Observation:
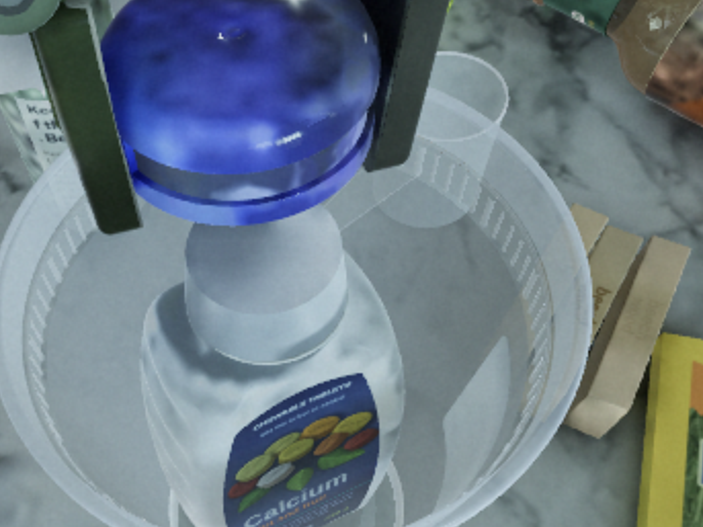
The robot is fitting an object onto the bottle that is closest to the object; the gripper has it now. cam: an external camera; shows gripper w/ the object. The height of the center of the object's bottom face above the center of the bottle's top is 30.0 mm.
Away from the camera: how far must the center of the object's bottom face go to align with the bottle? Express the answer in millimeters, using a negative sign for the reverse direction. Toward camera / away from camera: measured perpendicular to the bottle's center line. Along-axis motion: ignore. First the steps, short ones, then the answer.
Bottom at (241, 129), bottle at (262, 247)
Gap along the axis ≈ 30.0 mm
Pushed straight on, it lands at (251, 254)
Its miss has a component of 6.3 px nearer to the camera
Scale that way ≈ 4.21 px/mm
Offset = 6.3 / 4.21 = 1.5 mm
Answer: 1.5

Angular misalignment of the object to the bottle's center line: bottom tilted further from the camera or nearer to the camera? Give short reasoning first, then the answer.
If it were straight, the object would be seen about 47° from end-on
It's seen about 51° from end-on
Its top leans 51 - 47 = 4° further from the camera, so its bottom points nearer to the camera
Answer: Nearer
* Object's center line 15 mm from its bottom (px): (234, 35)
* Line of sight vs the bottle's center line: 39°
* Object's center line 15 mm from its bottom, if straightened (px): (234, 40)
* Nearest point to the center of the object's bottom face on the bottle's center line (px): (255, 120)
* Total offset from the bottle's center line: 2.8 mm
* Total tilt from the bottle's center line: 4°
